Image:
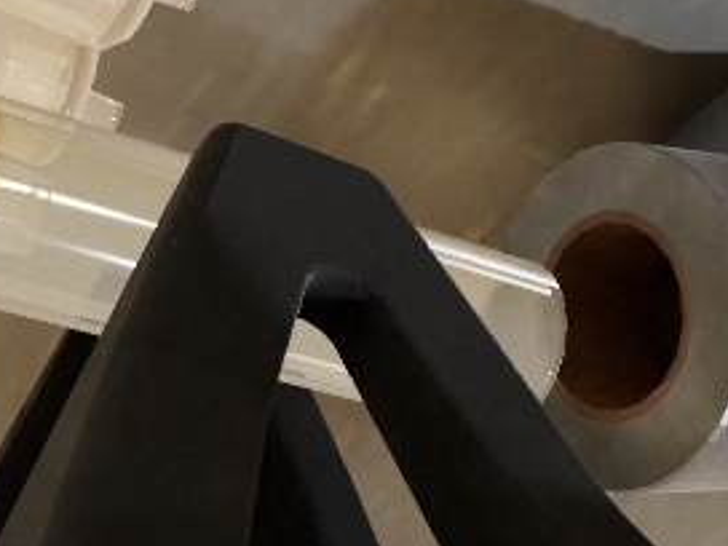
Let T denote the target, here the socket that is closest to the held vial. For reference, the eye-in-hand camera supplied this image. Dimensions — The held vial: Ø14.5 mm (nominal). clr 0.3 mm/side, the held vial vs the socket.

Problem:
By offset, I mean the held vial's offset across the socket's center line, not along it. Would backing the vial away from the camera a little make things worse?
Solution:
Yes
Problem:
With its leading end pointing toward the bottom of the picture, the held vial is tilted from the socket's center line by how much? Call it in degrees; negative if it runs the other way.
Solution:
11
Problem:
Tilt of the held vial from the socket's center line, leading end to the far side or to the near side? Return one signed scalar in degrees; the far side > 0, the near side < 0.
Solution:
-10
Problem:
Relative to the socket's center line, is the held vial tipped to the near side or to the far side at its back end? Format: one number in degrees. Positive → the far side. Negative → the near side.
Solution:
10
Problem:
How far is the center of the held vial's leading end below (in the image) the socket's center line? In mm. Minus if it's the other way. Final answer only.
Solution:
3.0
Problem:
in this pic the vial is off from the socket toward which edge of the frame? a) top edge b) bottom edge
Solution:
b
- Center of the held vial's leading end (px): (514, 349)
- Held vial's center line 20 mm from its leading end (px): (307, 290)
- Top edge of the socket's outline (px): (612, 221)
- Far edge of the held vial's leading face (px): (464, 349)
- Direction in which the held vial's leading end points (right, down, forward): [0.83, 0.28, 0.49]
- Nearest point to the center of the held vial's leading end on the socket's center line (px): (581, 314)
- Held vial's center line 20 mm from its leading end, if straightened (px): (325, 343)
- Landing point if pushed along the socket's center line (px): (542, 350)
